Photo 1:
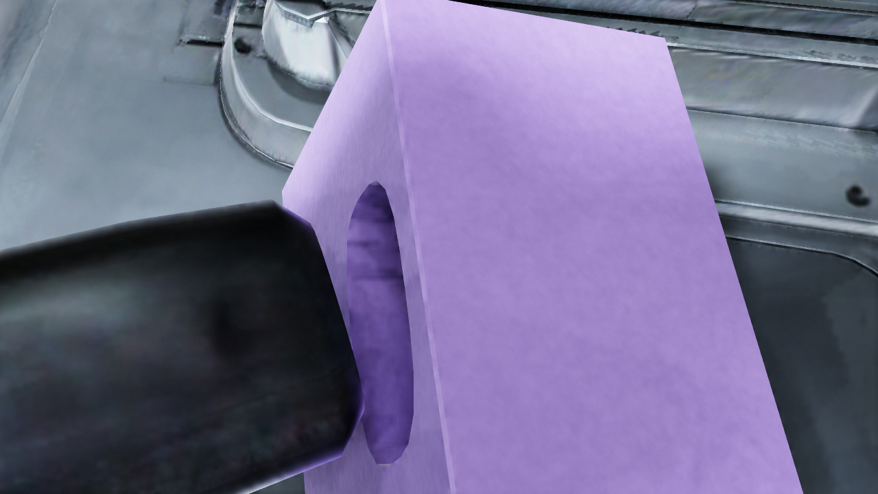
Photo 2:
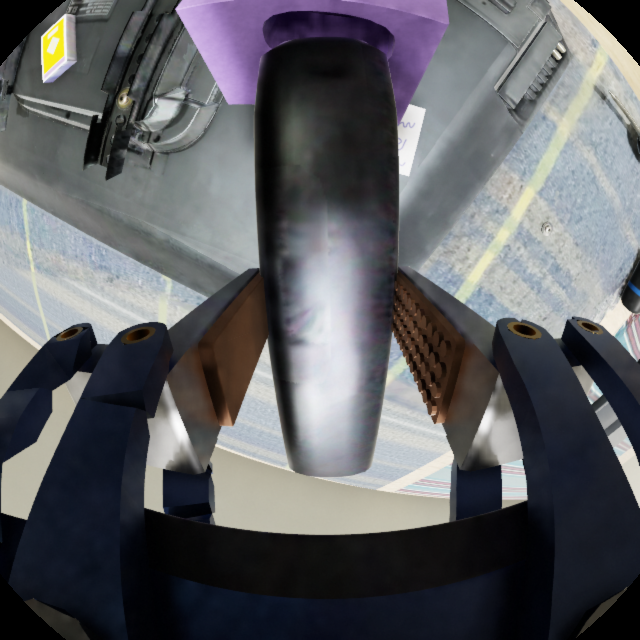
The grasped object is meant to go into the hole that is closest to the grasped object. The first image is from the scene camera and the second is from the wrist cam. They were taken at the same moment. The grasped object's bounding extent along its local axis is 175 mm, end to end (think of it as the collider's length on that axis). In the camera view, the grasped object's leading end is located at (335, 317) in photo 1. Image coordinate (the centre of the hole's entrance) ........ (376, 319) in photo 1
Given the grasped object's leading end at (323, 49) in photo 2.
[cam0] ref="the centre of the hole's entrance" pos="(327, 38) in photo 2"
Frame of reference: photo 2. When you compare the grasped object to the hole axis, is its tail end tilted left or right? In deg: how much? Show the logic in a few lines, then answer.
Leading end at (323, 49)
50 mm back along its center line: (327, 181)
If it were straight, that would be at (292, 168)
The difference has a component of 39.3 px right
At about 3.37 px/mm, that's 39.3 / 3.37 = 11.7 mm
Its tail end leans asin(11.7 / 50) = 14° that way, so its leading end points left
So: 14° right

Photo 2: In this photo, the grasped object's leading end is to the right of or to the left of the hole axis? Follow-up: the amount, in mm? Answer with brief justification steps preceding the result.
Leading end at (323, 49), hole at (327, 38)
Gap along the axis ≈ 6.9 mm
Pushed straight in, it lands at (326, 38)
Its miss has a component of 0.8 px left
Scale that way ≈ 2.88 px/mm
Offset = 0.8 / 2.88 = 0.3 mm
So: 0.3 mm left

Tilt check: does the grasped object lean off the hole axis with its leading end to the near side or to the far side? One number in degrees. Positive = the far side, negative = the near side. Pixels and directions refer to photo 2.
-13

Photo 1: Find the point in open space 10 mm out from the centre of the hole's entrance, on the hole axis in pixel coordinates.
(316, 318)

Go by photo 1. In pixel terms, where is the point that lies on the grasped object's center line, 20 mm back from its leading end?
(209, 351)

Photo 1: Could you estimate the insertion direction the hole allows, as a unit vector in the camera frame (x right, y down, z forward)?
[0.91, 0.04, 0.41]

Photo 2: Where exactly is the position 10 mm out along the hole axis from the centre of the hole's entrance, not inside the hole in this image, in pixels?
(322, 54)

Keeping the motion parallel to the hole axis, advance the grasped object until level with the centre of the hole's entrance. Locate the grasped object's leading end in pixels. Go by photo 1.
(375, 318)

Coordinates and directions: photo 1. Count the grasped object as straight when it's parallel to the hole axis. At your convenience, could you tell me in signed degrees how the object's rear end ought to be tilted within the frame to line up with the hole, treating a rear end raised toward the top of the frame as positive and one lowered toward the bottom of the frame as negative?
+16°
